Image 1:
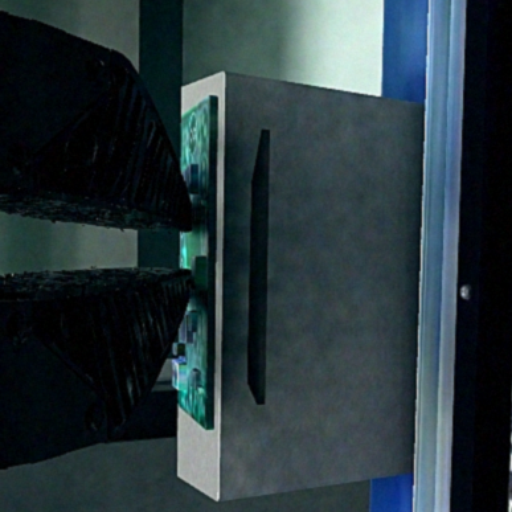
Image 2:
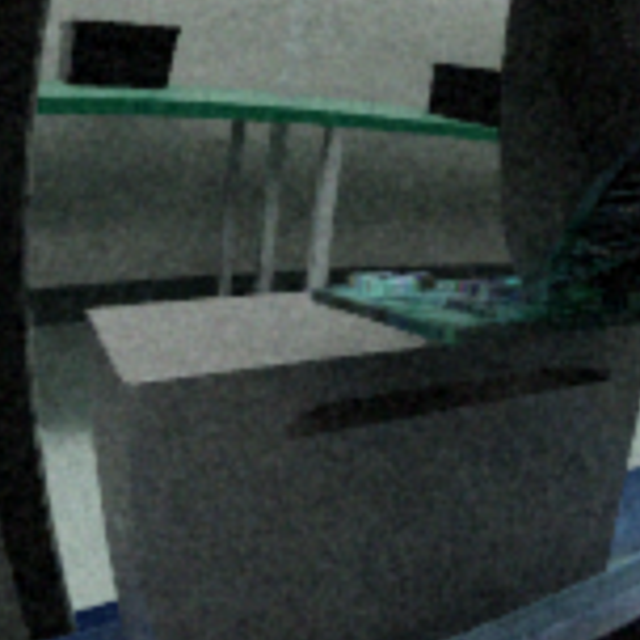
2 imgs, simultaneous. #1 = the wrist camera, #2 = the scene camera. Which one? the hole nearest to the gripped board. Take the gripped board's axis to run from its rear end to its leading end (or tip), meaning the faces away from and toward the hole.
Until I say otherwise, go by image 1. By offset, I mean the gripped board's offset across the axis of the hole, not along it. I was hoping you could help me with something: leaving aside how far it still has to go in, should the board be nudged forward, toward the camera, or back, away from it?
back
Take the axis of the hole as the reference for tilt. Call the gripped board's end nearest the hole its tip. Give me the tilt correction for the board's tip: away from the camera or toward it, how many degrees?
Toward the camera, 9°
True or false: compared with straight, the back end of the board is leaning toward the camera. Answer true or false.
true
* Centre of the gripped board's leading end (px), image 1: (179, 262)
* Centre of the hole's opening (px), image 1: (258, 268)
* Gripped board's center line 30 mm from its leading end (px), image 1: (205, 264)
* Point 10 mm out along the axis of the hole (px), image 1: (275, 269)
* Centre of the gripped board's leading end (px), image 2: (503, 277)
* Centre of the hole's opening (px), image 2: (473, 392)
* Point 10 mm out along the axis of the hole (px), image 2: (511, 416)
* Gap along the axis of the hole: 1.9 mm
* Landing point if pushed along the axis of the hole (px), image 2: (496, 274)
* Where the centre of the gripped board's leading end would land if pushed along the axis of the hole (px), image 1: (176, 262)
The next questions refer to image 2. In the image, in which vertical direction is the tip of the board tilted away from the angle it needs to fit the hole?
Down
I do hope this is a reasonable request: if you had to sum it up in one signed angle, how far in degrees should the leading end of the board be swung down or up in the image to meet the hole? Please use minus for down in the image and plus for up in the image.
+8°
